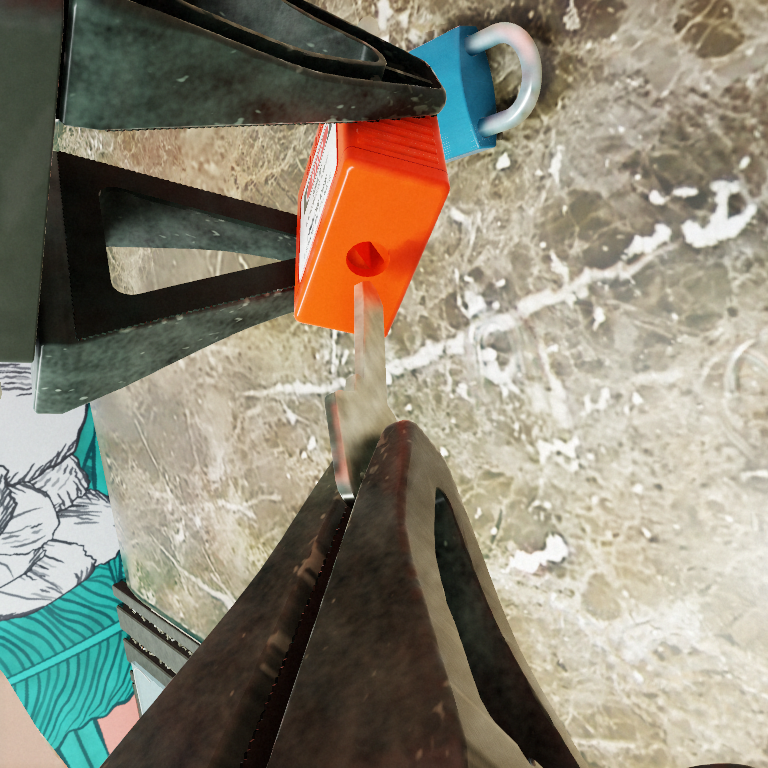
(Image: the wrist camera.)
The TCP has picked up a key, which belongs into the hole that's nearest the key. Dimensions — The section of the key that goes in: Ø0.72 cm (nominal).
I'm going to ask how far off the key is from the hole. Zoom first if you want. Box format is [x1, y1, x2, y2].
[260, 190, 490, 420]
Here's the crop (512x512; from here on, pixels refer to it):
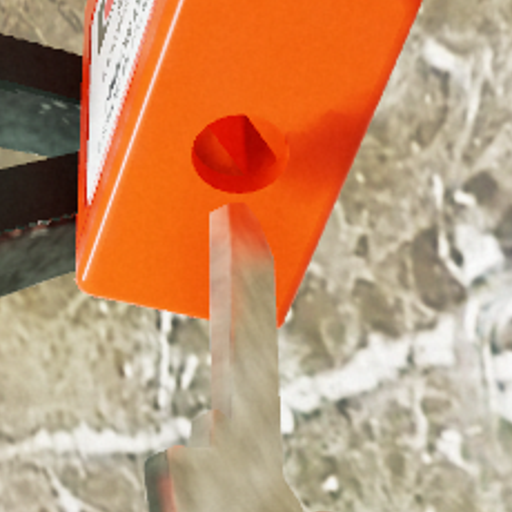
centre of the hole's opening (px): (240, 154)
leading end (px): (241, 215)
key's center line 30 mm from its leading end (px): (247, 466)
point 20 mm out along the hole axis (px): (249, 307)
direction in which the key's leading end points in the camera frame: [-0.03, -0.70, 0.72]
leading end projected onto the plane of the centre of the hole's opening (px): (239, 181)
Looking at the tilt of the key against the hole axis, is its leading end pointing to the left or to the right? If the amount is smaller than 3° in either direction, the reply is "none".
none
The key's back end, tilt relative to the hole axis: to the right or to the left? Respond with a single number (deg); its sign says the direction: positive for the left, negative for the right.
1.3
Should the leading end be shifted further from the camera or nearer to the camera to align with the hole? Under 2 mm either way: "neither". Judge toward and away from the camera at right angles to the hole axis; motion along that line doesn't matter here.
nearer
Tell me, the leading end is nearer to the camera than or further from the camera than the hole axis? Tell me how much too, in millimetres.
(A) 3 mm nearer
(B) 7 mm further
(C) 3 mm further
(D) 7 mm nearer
C
